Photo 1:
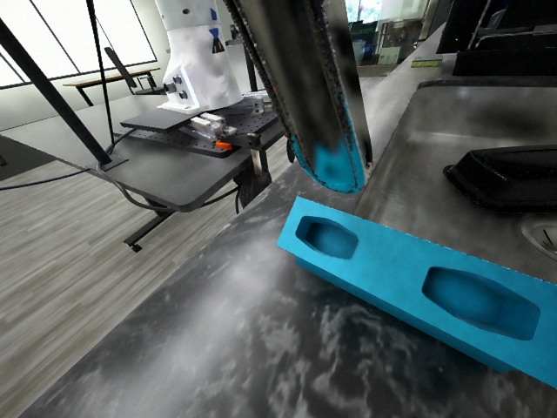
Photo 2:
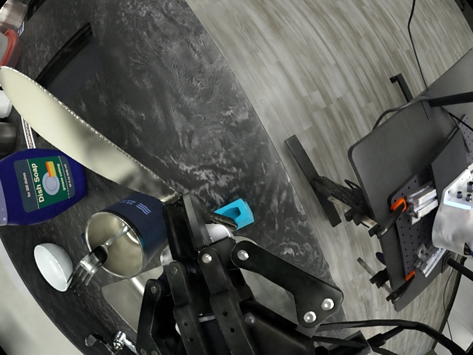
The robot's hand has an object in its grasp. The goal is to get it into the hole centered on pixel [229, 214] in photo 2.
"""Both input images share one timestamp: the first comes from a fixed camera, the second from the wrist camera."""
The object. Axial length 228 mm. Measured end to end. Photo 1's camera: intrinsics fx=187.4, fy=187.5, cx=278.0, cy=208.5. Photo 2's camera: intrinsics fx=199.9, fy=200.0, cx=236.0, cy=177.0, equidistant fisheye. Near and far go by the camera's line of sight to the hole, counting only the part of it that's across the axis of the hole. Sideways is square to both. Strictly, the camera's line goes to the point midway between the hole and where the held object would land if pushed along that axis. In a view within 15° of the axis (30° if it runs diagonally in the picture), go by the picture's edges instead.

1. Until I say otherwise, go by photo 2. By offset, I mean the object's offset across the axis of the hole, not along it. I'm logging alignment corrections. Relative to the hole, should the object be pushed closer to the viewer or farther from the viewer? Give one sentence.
It should be pushed farther from the viewer.
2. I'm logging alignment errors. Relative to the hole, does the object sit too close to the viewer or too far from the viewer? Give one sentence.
It sits too close to the viewer.
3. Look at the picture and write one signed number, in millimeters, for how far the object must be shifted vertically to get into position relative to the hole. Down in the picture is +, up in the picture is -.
-12.4 mm
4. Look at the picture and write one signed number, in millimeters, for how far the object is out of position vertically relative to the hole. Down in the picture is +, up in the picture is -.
+12.4 mm
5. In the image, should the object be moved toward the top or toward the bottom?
Top
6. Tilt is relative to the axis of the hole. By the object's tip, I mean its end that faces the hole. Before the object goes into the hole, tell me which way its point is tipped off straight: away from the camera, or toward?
Toward
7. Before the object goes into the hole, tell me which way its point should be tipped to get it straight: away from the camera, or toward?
Away
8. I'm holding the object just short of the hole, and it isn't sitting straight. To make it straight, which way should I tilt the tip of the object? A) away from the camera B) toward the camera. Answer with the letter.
A
